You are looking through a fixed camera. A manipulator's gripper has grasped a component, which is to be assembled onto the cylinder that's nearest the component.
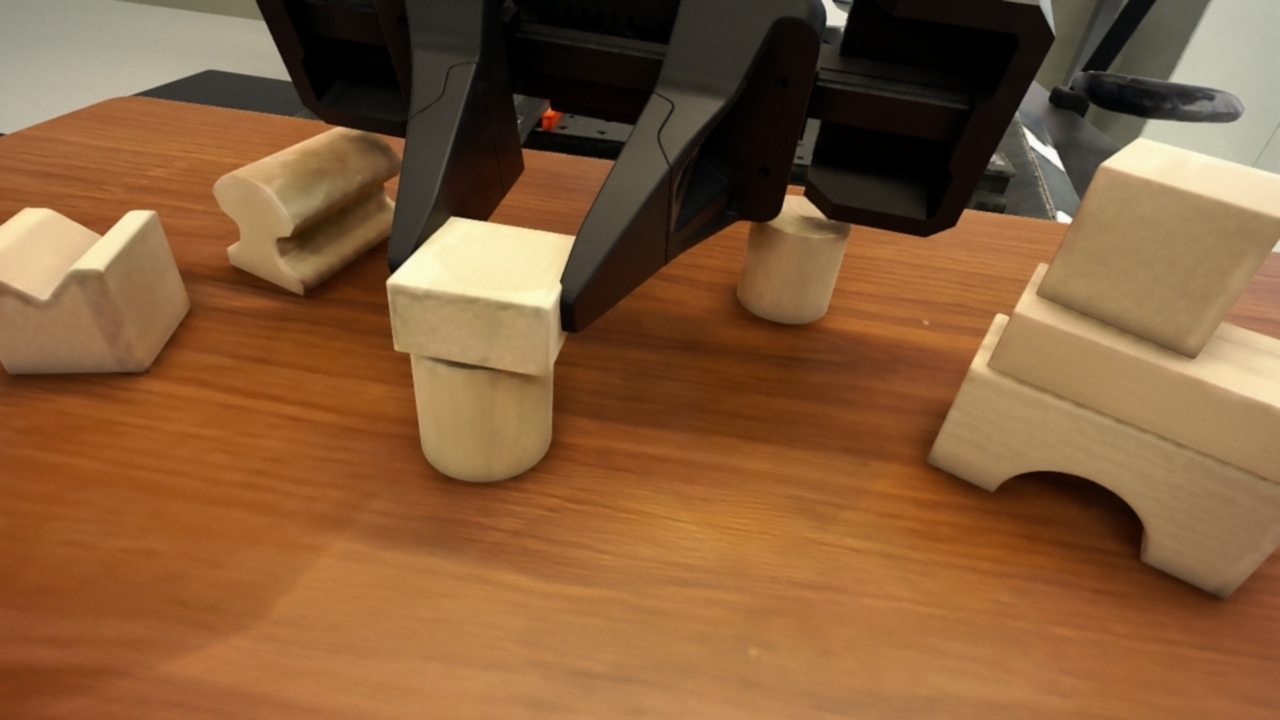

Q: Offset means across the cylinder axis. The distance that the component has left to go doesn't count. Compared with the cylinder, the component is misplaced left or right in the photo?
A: Right
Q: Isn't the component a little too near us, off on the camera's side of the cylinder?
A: Yes
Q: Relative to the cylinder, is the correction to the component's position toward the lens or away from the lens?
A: Away from the lens
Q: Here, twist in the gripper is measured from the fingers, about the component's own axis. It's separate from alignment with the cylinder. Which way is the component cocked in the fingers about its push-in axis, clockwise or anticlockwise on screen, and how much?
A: anticlockwise, 5°
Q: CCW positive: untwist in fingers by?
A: -5°
